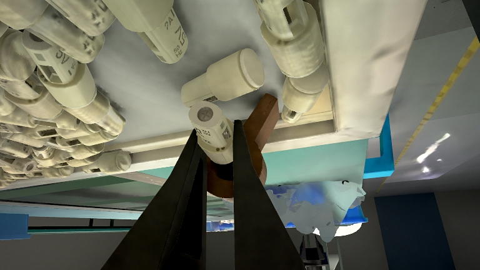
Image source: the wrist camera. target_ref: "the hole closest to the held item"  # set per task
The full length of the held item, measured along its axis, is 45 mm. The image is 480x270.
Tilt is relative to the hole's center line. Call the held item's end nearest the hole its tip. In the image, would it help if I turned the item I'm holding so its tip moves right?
Yes
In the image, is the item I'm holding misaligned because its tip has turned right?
No
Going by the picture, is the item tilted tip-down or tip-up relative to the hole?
tip-down
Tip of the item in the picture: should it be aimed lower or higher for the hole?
higher
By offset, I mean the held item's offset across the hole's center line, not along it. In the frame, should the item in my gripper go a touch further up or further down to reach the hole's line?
down
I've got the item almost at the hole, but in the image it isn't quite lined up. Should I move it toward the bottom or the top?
bottom
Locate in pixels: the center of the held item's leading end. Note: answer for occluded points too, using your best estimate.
(223, 148)
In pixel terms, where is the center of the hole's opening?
(228, 162)
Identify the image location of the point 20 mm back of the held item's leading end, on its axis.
(216, 135)
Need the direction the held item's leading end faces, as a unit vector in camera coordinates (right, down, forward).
[0.11, 0.36, 0.93]
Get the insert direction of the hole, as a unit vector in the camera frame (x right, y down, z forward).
[0.18, 0.32, 0.93]
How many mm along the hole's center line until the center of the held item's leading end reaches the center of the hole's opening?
10.7 mm
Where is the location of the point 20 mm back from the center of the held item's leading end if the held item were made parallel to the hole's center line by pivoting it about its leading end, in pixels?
(214, 137)
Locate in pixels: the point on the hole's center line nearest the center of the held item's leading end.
(223, 158)
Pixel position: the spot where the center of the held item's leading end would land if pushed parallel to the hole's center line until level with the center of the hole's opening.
(227, 153)
